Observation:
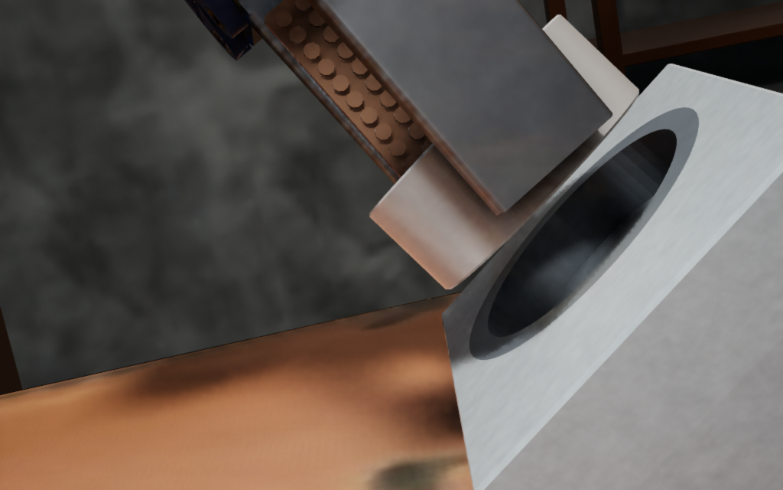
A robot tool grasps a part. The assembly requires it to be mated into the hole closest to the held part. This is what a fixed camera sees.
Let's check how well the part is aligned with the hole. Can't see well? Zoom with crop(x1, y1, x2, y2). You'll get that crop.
crop(333, 20, 783, 470)
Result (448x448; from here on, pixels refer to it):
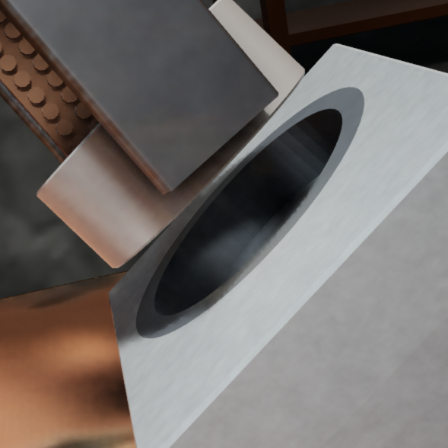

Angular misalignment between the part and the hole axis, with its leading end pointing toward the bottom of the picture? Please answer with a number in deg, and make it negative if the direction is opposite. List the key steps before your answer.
Leading end at (208, 170)
10 mm back along its center line: (165, 129)
If it were straight, that would be at (163, 131)
The difference has a component of 2.5 px toward the top of the picture
At about 6.02 px/mm, that's 2.5 / 6.02 = 0.4 mm
Its back end leans asin(0.4 / 10) = 2° that way, so its leading end points toward the bottom of the picture
Answer: 2

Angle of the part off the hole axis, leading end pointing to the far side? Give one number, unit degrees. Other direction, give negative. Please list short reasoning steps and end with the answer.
If it were straight, the part would be seen about 78° from end-on
It's seen about 86° from end-on
Its back end leans 86 - 78 = 8° to the far side, so its leading end points to the near side
Answer: -8

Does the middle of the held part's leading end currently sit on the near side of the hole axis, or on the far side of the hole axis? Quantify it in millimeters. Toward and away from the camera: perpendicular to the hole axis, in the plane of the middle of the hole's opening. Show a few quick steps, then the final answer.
Leading end at (208, 170), hole at (244, 210)
Gap along the axis ≈ 11.0 mm
Pushed straight in, it lands at (256, 212)
Its miss has a component of 10.0 px to the near side
Scale that way ≈ 1.49 px/mm
Offset = 10.0 / 1.49 = 6.7 mm
Answer: 6.7 mm to the near side

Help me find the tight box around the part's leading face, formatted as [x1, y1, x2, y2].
[113, 70, 306, 269]

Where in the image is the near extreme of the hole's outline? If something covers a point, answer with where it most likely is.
(272, 236)

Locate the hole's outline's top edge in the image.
(335, 109)

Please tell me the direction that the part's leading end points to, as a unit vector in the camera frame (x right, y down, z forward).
[0.72, 0.69, 0.01]
